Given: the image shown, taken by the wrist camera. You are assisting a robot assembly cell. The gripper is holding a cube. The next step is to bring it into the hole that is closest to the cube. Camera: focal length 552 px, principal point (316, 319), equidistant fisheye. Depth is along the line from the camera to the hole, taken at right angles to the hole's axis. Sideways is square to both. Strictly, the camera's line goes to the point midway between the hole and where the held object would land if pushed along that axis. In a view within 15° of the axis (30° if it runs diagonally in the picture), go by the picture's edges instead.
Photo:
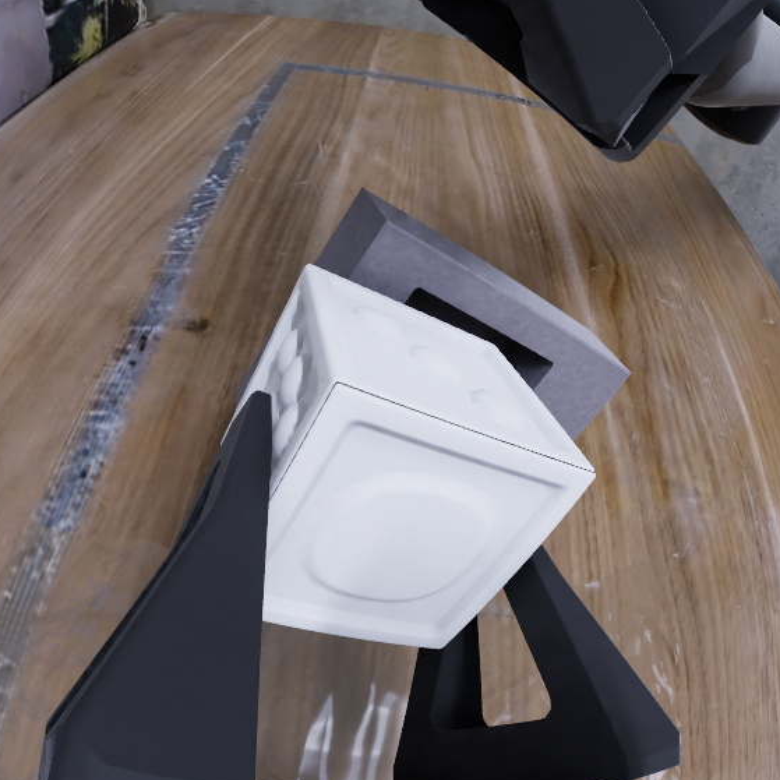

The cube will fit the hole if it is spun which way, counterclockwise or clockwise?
clockwise
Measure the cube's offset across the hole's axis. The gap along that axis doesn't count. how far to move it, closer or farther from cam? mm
farther, 20.5 mm
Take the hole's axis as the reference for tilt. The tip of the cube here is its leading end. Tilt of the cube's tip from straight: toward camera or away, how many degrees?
Away, 6°
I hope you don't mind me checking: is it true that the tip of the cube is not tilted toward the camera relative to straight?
Yes
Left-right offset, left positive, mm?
18.7 mm
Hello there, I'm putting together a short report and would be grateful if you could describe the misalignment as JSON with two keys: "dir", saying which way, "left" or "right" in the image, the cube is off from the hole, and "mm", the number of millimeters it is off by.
{"dir": "left", "mm": 18.7}
